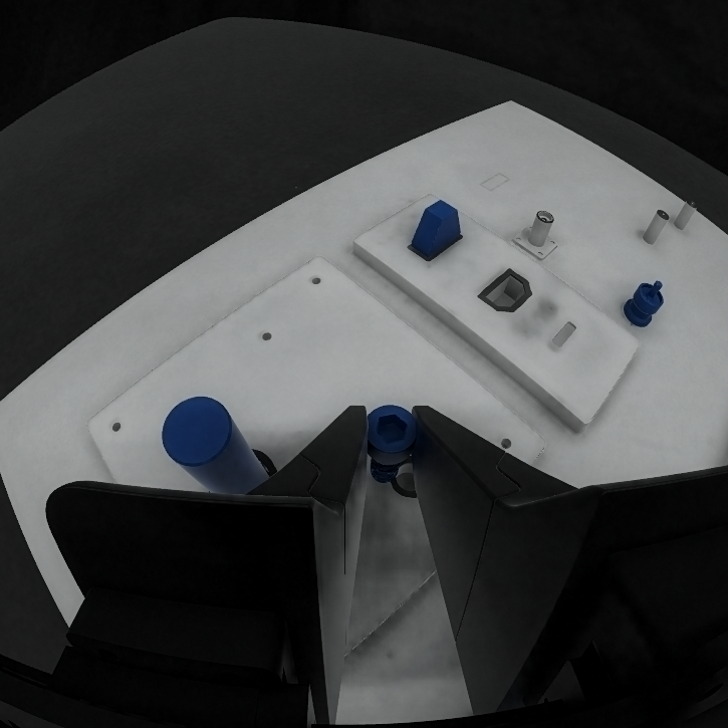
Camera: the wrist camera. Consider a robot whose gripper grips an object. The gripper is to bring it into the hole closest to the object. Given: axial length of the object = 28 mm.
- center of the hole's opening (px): (410, 476)
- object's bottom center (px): (384, 469)
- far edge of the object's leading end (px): (387, 457)
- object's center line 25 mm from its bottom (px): (390, 433)
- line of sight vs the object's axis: 21°
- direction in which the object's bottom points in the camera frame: [-0.02, 0.56, 0.83]
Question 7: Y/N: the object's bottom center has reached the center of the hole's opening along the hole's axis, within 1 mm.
yes
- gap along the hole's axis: 0.0 cm
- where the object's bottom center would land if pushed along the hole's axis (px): (383, 470)
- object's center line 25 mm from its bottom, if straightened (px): (389, 438)
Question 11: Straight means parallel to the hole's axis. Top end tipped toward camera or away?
away
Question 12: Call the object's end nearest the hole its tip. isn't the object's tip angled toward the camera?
yes
